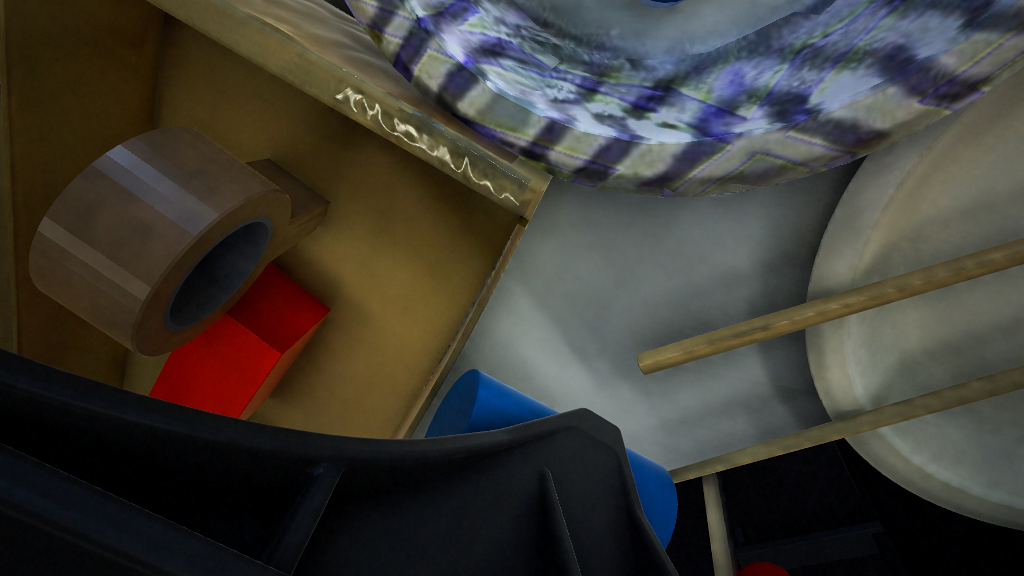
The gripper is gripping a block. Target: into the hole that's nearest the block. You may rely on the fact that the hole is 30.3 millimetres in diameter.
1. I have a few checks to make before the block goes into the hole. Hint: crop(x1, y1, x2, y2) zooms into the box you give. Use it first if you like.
crop(30, 66, 540, 576)
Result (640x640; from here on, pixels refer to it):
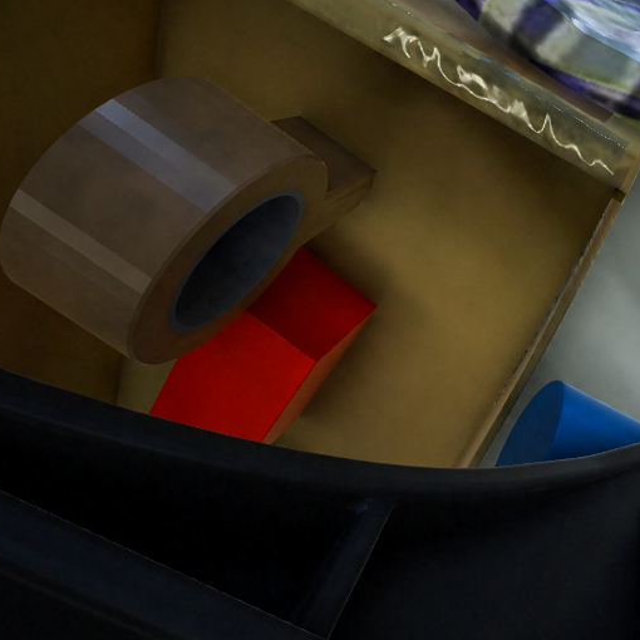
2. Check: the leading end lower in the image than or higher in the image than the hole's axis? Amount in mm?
higher, 1 mm
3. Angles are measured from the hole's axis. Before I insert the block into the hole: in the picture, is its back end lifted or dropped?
Lifted
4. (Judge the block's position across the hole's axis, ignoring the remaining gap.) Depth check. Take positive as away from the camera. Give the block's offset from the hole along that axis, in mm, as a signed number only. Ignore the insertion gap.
-6
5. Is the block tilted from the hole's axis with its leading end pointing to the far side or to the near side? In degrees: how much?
near side, 8 degrees
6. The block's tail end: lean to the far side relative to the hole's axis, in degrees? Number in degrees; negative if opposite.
8
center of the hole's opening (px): (242, 260)
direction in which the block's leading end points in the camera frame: [-0.83, -0.48, -0.27]
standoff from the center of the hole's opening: 63 mm
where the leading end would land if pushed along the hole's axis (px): (234, 251)
